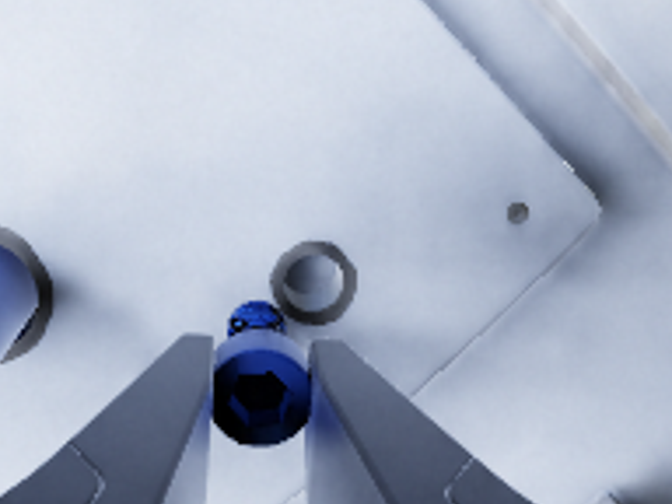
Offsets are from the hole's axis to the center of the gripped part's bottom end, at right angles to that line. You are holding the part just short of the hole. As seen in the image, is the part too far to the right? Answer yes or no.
No
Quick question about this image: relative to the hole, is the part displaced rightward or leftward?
It's displaced leftward.
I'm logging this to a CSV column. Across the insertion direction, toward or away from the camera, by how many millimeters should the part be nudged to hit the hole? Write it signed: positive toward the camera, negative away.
4.2
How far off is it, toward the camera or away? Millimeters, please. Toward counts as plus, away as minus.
-4.2 mm
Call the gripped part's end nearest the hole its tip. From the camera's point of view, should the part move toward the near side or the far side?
Toward the near side.
